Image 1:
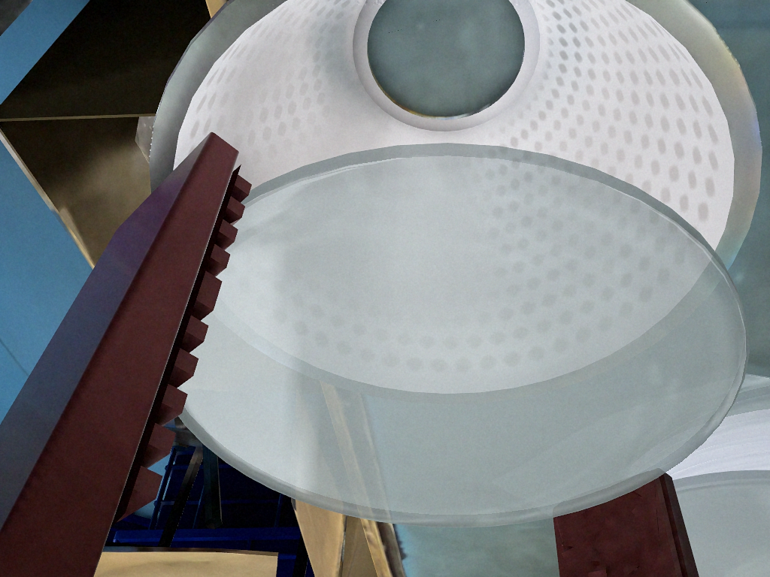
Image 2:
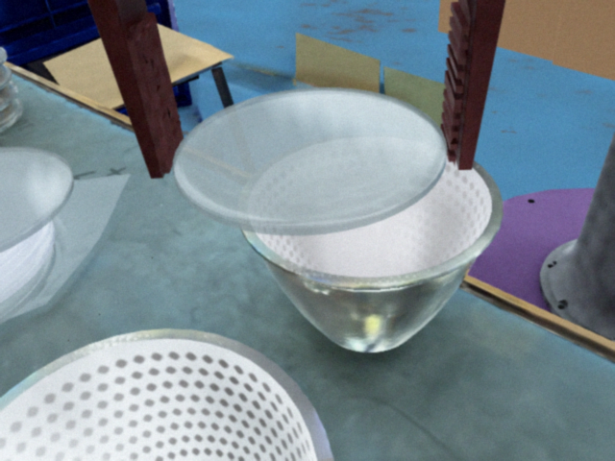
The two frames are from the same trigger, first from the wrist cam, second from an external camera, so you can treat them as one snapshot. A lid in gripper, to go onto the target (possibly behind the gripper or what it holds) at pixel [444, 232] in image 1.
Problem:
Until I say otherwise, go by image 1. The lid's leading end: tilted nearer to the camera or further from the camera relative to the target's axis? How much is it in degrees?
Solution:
0°
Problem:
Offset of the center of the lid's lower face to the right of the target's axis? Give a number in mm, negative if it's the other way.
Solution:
-0.5
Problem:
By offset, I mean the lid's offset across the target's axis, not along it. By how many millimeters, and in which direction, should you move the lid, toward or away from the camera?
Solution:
24.8 mm toward the camera
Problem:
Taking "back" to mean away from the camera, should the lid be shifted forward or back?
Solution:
forward
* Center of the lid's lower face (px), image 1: (440, 380)
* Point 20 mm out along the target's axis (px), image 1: (444, 350)
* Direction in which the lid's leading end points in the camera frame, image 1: [0.06, -0.71, 0.70]
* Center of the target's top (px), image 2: (366, 195)
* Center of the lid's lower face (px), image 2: (308, 152)
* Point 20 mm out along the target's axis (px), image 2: (366, 135)
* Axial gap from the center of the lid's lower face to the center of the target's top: 5.3 mm
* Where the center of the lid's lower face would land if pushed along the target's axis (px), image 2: (309, 166)
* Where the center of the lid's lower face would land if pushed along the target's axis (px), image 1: (440, 353)
